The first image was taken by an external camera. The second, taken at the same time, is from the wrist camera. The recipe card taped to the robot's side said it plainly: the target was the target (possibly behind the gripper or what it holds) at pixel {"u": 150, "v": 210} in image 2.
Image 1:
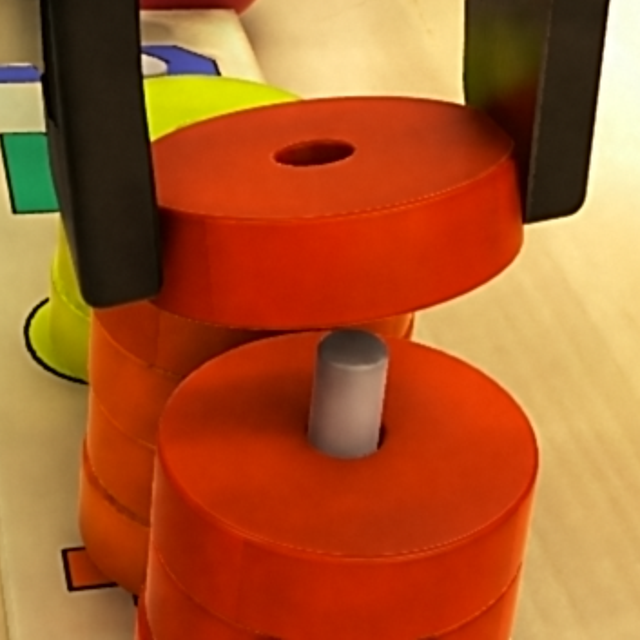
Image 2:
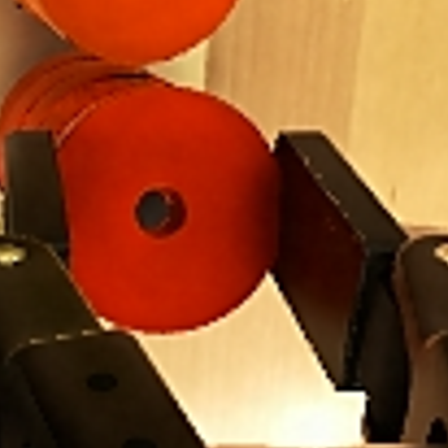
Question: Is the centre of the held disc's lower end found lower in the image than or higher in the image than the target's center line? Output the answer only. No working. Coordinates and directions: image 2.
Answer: higher
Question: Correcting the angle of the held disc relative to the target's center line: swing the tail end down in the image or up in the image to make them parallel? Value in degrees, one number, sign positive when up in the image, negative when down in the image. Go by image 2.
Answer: -13
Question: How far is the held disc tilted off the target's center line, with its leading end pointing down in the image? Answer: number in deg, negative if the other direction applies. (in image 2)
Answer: +13
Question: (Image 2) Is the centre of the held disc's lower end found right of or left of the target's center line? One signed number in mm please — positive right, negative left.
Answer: -2.3
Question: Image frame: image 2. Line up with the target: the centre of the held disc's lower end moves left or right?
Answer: right
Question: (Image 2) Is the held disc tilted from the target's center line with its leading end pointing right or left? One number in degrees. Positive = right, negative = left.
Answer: +7
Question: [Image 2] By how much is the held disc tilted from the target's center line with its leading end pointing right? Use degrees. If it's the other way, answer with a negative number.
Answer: +7
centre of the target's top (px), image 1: (353, 345)
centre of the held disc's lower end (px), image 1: (329, 254)
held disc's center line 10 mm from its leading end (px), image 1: (321, 153)
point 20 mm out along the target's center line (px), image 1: (374, 160)
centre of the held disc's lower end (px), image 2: (152, 206)
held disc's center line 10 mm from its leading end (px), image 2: (164, 211)
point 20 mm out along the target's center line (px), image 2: (189, 250)
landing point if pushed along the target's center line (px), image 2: (137, 191)
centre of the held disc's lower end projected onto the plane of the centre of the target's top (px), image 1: (321, 328)
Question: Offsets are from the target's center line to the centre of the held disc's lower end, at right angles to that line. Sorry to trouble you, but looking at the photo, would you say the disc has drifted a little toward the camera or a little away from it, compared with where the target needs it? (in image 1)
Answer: away
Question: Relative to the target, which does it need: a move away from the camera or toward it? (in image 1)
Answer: toward
